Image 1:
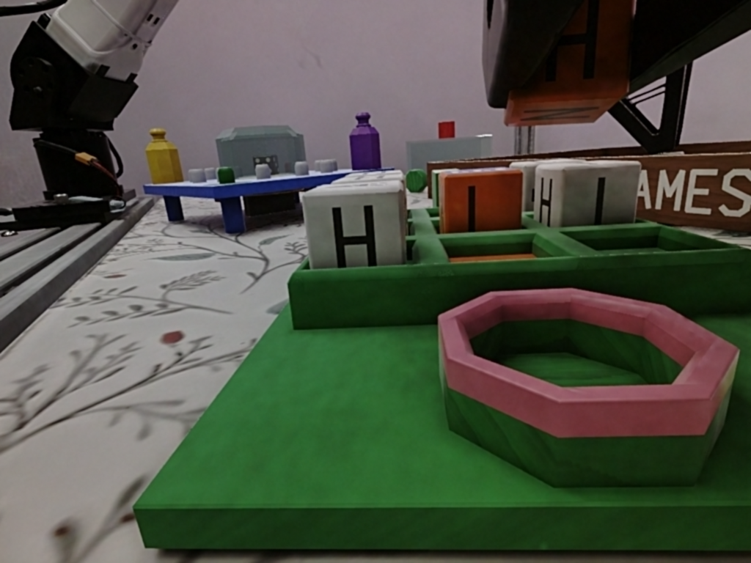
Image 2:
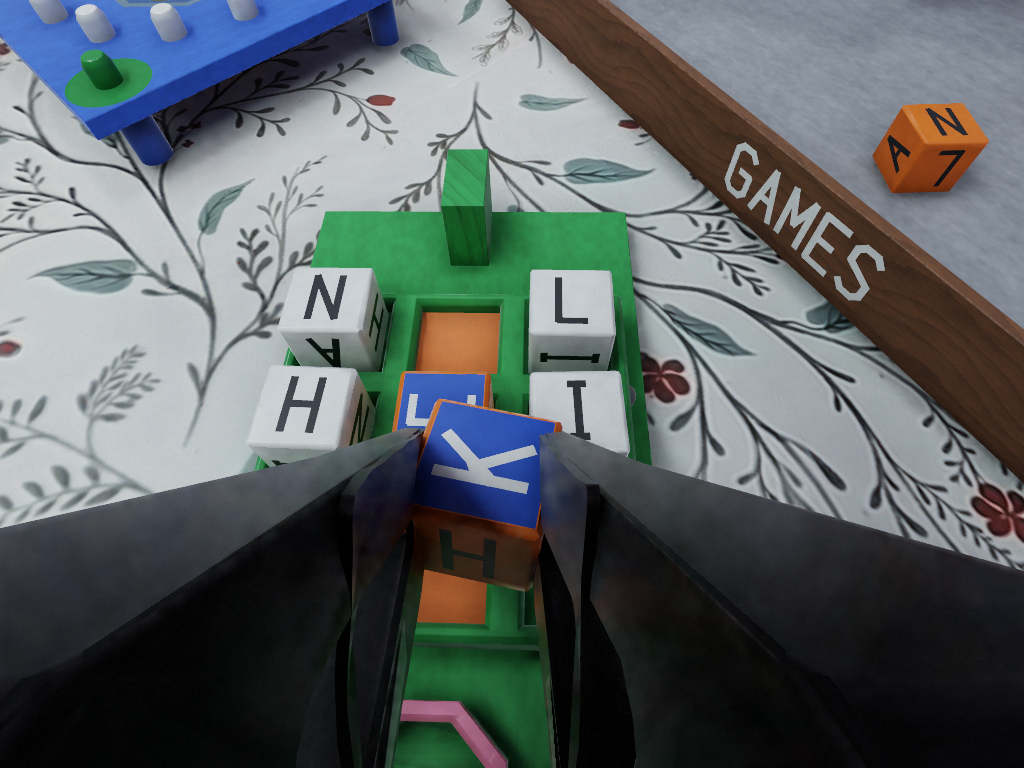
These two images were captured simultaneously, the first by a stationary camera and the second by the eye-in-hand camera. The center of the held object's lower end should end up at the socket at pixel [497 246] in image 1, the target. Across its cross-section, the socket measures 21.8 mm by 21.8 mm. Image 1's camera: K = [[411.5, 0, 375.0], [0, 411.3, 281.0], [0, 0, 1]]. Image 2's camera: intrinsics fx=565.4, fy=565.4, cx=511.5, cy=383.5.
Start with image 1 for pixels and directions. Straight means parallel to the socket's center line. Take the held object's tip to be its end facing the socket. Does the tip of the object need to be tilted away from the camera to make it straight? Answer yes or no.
yes

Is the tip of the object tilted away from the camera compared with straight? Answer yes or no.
no

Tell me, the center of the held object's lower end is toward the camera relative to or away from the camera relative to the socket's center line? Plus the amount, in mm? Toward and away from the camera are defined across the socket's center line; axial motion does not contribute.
4 mm away

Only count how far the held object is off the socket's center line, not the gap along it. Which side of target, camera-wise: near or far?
Far.

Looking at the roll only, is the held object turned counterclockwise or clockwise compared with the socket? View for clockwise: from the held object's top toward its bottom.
clockwise

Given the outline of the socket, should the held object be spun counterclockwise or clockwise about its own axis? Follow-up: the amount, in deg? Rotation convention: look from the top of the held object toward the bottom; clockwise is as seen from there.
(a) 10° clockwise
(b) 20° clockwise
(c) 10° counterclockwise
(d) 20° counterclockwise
c

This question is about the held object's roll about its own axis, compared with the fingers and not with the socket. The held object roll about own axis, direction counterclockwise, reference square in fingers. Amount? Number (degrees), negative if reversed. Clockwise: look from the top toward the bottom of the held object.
-12
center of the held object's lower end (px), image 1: (557, 114)
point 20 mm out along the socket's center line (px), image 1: (499, 151)
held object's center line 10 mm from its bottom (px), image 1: (560, 61)
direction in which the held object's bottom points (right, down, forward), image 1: [-0.01, 0.99, 0.13]
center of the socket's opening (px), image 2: (435, 565)
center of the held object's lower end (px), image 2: (483, 524)
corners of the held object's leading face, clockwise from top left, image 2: (442, 463), (550, 485), (530, 595), (407, 568)
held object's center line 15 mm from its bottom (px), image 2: (484, 478)
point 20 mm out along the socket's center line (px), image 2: (419, 539)
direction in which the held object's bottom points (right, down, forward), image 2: [-0.05, 0.65, 0.76]
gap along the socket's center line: 26 mm
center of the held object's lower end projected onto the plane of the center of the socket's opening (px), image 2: (491, 561)
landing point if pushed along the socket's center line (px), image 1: (550, 242)
